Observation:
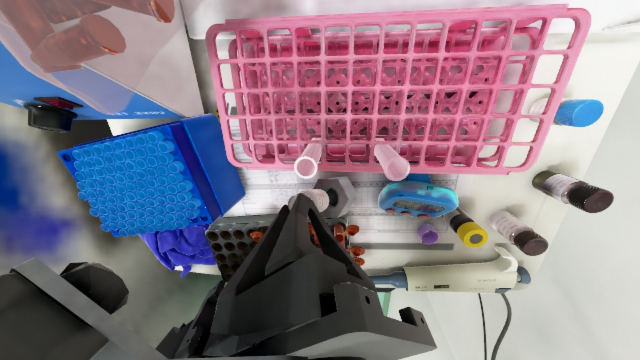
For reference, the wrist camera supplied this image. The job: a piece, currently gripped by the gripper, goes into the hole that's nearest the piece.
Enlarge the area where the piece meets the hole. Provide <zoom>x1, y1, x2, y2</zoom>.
<zoom>280, 140, 380, 240</zoom>
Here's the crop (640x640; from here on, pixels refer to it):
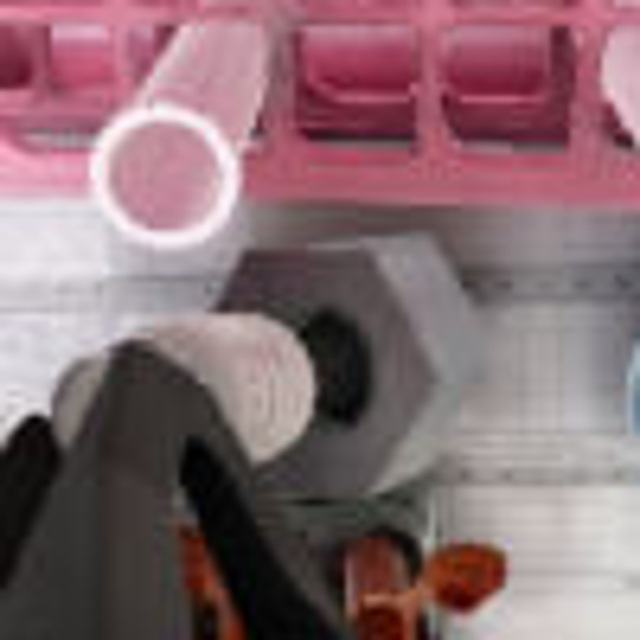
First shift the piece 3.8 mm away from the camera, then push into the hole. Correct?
Not yet. That move goes the wrong way. Swing the piece's tail end 4 deg towards the camera, pivoting on its leading end. Shift the piece 3.8 mm towards the camera. Then slide it straight in.
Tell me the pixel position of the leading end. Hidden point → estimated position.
(253, 384)
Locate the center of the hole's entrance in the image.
(304, 372)
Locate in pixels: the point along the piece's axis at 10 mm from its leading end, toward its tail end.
(222, 391)
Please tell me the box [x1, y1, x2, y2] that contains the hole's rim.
[238, 300, 373, 444]
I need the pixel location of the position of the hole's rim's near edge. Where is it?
(372, 359)
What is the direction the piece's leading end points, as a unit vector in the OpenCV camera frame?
[0.45, 0.00, 0.89]
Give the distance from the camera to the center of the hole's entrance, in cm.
21.1 cm
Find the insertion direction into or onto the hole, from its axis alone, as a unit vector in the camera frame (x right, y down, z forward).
[0.39, 0.01, 0.92]
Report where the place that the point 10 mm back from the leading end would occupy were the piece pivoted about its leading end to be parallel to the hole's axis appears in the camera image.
(226, 390)
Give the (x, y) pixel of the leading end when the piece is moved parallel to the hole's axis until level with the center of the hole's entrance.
(283, 379)
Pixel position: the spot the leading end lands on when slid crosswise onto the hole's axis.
(275, 377)
